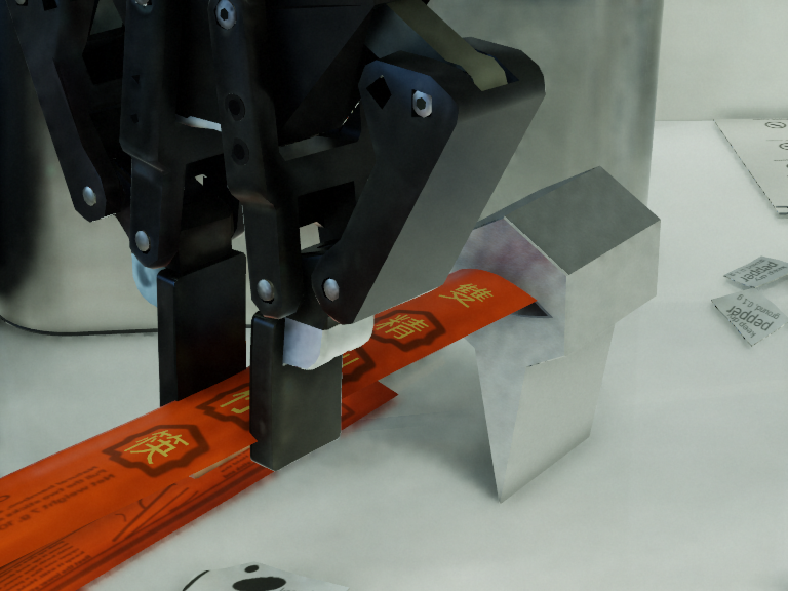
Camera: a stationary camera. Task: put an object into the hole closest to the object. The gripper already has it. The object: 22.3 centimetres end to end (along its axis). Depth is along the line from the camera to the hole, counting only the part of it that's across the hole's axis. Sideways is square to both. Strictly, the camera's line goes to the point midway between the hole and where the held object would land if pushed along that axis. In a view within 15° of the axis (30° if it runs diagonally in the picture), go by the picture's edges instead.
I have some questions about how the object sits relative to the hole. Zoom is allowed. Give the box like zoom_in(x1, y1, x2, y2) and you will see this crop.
zoom_in(260, 160, 600, 500)
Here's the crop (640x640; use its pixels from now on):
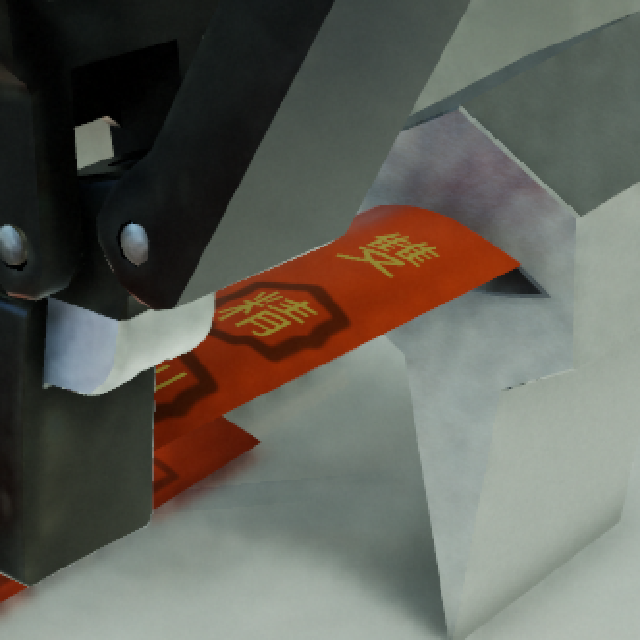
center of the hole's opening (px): (456, 259)
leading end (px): (450, 232)
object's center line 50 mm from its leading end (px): (215, 344)
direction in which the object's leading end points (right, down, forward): [0.66, -0.30, 0.69]
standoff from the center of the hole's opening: 3 mm
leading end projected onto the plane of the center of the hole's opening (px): (461, 225)
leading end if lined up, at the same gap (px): (444, 266)
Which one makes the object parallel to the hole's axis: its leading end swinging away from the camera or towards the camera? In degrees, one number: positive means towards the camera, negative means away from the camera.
-1.7
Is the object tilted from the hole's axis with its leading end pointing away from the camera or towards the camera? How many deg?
towards, 1.7°
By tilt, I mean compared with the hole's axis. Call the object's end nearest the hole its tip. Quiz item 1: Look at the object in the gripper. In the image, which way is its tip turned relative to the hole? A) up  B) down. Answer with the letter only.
B
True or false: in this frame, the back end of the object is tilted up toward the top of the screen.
True
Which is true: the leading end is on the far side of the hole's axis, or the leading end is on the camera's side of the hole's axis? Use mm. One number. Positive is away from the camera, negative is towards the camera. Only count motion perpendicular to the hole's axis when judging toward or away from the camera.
-4
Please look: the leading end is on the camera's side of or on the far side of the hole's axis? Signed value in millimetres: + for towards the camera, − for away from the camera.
+4
